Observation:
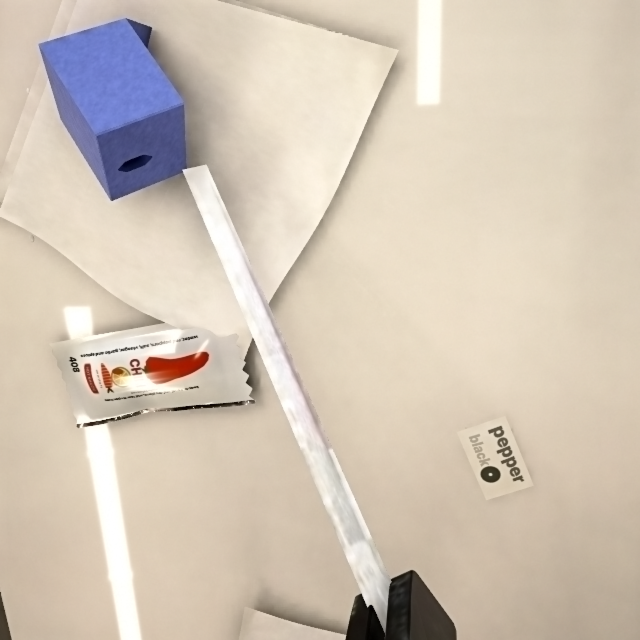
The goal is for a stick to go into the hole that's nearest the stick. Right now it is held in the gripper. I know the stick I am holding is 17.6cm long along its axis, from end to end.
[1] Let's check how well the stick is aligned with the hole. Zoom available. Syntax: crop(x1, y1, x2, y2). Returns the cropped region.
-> crop(90, 90, 260, 260)
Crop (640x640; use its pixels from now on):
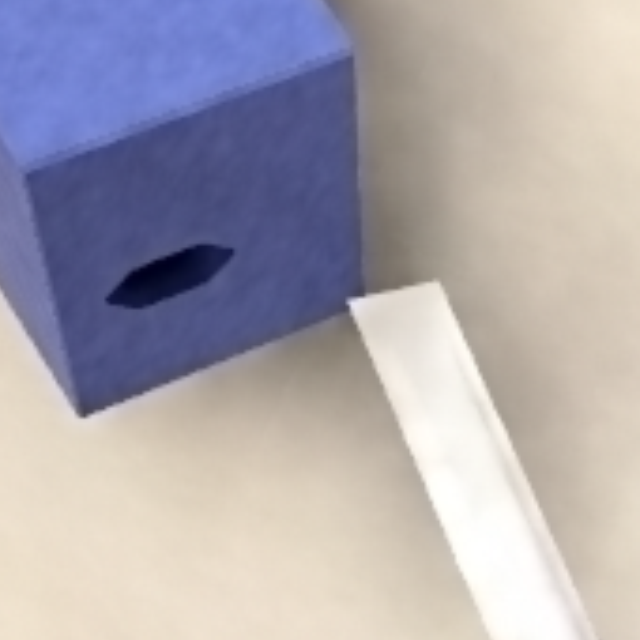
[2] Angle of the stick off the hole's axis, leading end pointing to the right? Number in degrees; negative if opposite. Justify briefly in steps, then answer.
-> Leading end at (393, 291)
30 mm back along its center line: (507, 554)
If it were straight, that would be at (563, 542)
The difference has a component of 54.3 px to the left
At about 11.53 px/mm, that's 54.3 / 11.53 = 4.7 mm
Its back end leans asin(4.7 / 30) = 9° that way, so its leading end points to the right
Answer: 9
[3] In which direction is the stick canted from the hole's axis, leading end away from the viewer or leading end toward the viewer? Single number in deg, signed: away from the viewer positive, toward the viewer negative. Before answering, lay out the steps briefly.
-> If it were straight, the stick would be seen about 57° from end-on
It's seen about 52° from end-on
Its back end leans 57 - 52 = 5° toward the viewer, so its leading end points away from the viewer
Answer: 5
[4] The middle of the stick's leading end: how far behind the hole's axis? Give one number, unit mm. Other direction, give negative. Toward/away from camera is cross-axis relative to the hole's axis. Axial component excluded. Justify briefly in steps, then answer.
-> Leading end at (393, 291), hole at (171, 276)
Gap along the axis ≈ 11.3 mm
Pushed straight in, it lands at (332, 201)
Its miss has a component of 22.5 px away from the viewer
Scale that way ≈ 6.76 px/mm
Offset = 22.5 / 6.76 = 3.3 mm
Answer: 3.3
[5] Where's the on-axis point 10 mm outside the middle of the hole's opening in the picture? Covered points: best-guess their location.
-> (223, 358)
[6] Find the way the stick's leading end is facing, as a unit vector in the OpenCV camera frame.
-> [-0.40, -0.84, 0.36]
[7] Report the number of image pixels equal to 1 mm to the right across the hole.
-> 11.2
